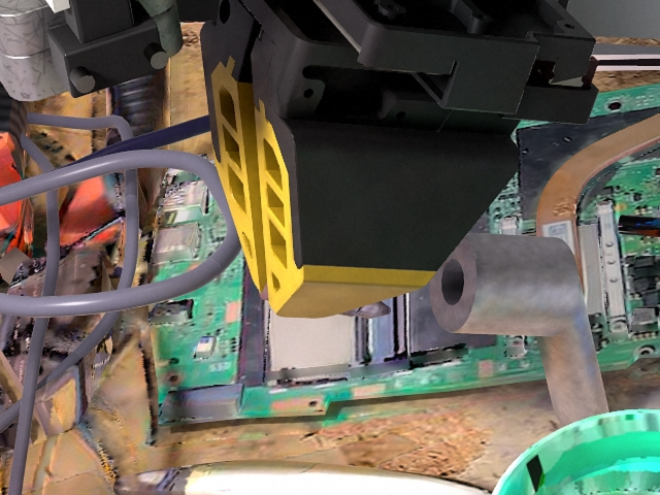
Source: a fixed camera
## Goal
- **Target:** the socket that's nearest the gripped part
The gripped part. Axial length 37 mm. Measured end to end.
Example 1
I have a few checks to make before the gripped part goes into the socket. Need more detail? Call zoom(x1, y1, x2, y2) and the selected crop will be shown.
zoom(300, 190, 490, 380)
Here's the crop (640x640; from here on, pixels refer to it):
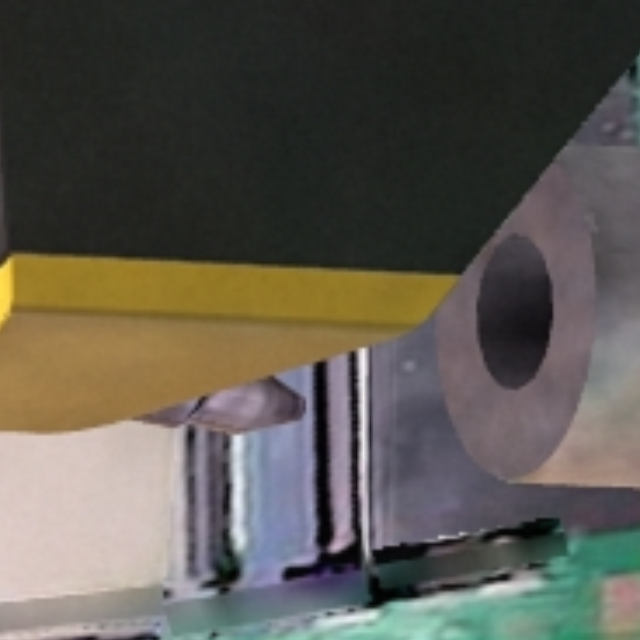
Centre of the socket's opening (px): [514, 311]
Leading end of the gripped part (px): [298, 408]
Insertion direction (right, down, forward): [0.90, 0.05, 0.43]
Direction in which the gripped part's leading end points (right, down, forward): [0.83, 0.17, 0.53]
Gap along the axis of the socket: 15.4 mm
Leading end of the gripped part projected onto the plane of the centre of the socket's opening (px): [479, 415]
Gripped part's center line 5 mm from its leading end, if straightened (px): [239, 405]
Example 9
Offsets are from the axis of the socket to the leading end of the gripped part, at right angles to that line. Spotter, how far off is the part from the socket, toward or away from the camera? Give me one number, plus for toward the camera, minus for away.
-4.8 mm
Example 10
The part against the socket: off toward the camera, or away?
away
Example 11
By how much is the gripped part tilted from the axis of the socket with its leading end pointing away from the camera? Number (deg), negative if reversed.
6.8
